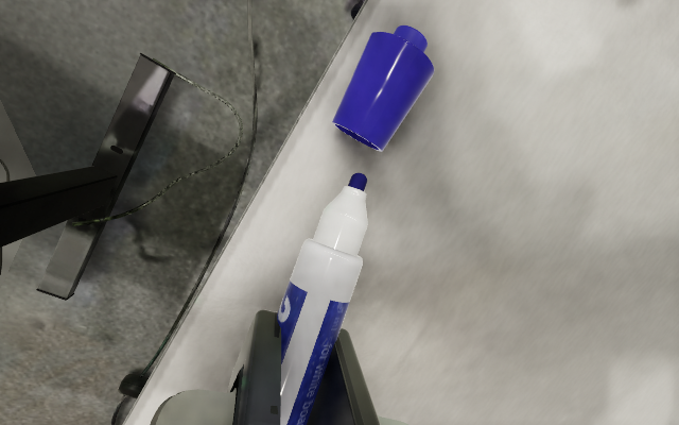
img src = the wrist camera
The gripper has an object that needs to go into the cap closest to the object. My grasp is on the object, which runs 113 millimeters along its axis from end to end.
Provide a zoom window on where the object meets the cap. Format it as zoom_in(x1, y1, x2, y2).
zoom_in(300, 100, 480, 280)
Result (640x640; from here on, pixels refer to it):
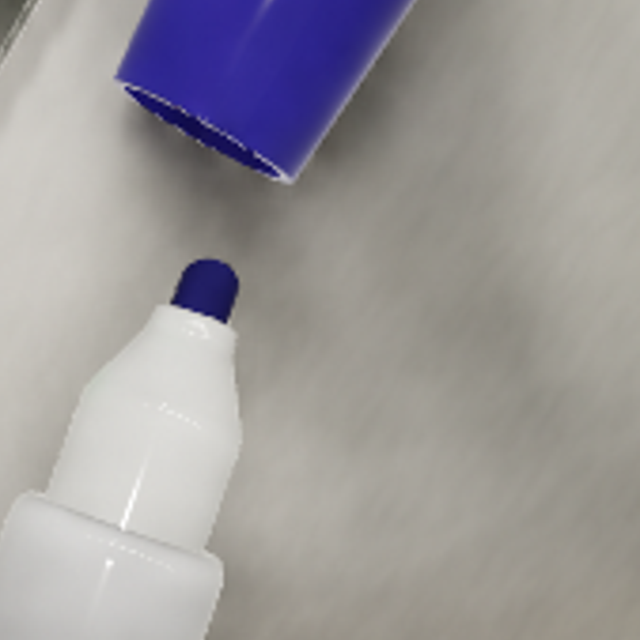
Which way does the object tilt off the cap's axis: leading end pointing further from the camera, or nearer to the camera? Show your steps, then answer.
If it were straight, the object would be seen about 90° from end-on
It's seen about 78° from end-on
Its back end leans 90 - 78 = 12° nearer to the camera, so its leading end points further from the camera
Answer: Further
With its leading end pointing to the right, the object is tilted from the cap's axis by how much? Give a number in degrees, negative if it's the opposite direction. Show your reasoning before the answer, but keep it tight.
Leading end at [217, 262]
20 mm back along its center line: [131, 503]
If it were straight, that would be at [94, 479]
The difference has a component of 41.0 px to the right
At about 12.68 px/mm, that's 41.0 / 12.68 = 3.2 mm
Its back end leans asin(3.2 / 20) = 9° that way, so its leading end points to the left
Answer: -9
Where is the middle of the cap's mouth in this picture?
[202, 133]
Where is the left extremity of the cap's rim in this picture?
[123, 88]
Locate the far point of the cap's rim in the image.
[201, 141]
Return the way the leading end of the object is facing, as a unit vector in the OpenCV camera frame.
[0.34, -0.94, 0.07]
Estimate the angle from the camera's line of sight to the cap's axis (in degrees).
85 deg
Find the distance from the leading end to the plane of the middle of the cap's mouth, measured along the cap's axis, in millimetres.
7.8 mm
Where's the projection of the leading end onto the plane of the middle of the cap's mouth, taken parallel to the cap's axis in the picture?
[268, 173]
